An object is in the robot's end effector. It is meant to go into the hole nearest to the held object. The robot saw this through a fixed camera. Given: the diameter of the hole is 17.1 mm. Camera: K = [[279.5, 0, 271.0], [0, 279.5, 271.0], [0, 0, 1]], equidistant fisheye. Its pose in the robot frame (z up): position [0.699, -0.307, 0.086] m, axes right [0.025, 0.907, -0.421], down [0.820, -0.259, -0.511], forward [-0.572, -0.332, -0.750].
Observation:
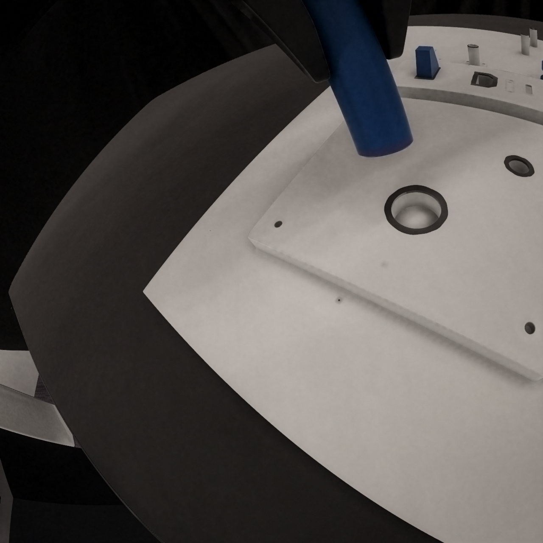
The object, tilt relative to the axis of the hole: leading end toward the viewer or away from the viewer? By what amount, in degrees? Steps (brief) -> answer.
If it were straight, the object would be seen about 56° from end-on
It's seen about 74° from end-on
Its tail end leans 74 - 56 = 18° away from the viewer, so its leading end points toward the viewer
=> 18° toward
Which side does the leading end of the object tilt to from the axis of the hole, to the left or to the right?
Right
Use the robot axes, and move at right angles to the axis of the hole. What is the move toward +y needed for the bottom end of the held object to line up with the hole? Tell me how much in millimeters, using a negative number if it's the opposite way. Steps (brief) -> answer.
Move to the right ≈ 6.8 mm, along [0.27, 0.96, 0.00]
Move away from the viewer ≈ -0.4 mm, along [-0.96, 0.27, 0.00]
y: 6.8 × 0.96 + -0.4 × 0.27 = 6.4 mm
=> 6.4
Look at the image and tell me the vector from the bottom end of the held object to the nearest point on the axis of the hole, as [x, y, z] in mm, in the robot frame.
[2.3, 6.4, 0.0]
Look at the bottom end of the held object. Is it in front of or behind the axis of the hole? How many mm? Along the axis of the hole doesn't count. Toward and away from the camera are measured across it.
0.4 mm behind
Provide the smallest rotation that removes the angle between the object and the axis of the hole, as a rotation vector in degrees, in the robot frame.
[-2, 19, 0]
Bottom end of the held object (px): (385, 146)
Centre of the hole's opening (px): (416, 208)
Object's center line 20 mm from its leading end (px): (360, 77)
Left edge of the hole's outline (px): (391, 210)
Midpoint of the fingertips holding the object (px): (351, 68)
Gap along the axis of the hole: 25.1 mm
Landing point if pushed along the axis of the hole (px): (396, 208)
